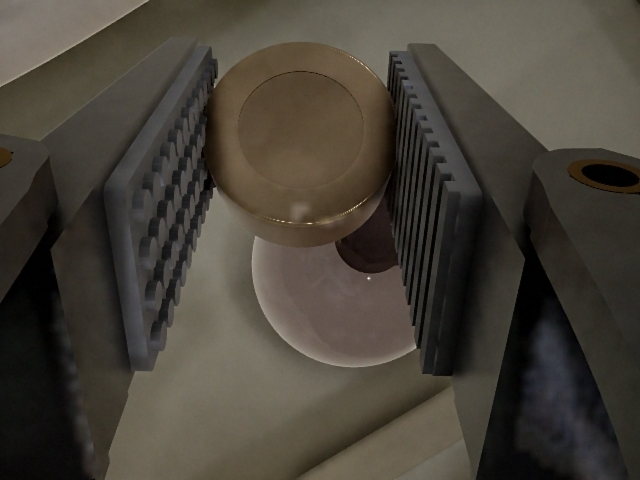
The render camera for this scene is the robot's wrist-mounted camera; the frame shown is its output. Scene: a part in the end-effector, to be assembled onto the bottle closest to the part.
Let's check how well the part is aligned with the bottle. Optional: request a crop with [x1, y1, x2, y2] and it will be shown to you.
[130, 0, 520, 390]
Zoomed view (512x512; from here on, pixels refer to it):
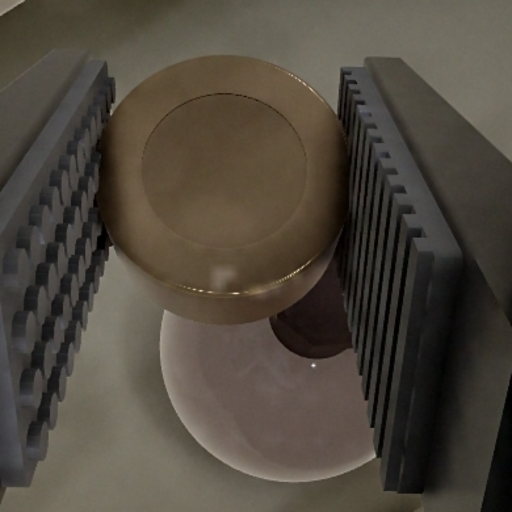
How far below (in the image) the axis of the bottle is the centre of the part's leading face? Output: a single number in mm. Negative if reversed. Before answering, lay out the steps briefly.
Leading end at (225, 215), bottle at (330, 288)
Gap along the axis ≈ 58.2 mm
Pushed straight on, it lands at (226, 299)
Its miss has a component of 10.8 px down in the image
Scale that way ≈ 4.97 px/mm
Offset = 10.8 / 4.97 = 2.2 mm
=> 2.2
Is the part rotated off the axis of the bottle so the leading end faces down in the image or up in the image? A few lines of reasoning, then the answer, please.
Leading end at (225, 215)
10 mm back along its center line: (224, 184)
If it were straight, that would be at (224, 191)
The difference has a component of 6.4 px up in the image
At about 8.3 px/mm, that's 6.4 / 8.3 = 0.8 mm
Its back end leans asin(0.8 / 10) = 5° that way, so its leading end points down in the image
=> Down
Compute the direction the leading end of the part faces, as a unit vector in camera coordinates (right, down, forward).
[-0.02, 0.24, 0.97]
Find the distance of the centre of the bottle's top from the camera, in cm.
16.5 cm
